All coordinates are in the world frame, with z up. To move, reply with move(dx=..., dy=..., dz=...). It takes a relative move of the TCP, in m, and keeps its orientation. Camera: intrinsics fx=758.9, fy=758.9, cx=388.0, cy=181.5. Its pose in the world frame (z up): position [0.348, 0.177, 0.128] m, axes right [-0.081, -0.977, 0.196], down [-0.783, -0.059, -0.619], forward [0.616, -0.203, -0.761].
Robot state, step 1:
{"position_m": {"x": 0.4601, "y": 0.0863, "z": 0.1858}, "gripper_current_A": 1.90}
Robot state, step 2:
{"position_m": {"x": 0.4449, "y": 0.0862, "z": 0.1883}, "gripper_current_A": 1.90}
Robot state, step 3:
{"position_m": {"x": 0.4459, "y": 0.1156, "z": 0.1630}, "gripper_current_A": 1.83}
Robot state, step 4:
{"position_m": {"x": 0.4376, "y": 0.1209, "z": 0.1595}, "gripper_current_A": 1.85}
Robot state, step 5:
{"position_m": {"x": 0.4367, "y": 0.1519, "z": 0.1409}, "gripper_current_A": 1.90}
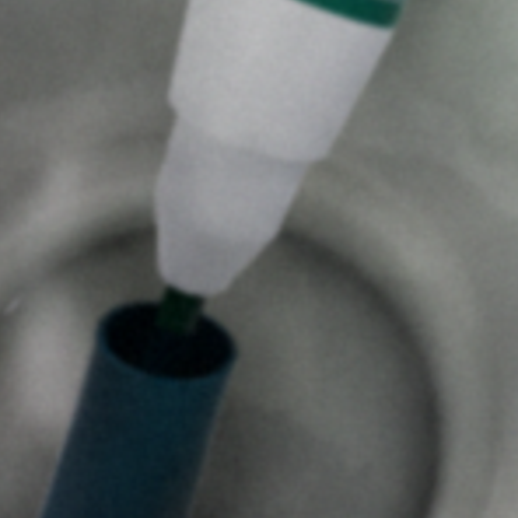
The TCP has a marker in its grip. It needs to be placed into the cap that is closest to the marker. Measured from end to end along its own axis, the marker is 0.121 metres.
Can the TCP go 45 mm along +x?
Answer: move(dx=0.0450, dy=0.0000, dz=0.0000)

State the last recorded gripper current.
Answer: 1.90 A

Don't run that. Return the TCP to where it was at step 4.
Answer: move(dx=0.0009, dy=-0.0310, dz=0.0186)
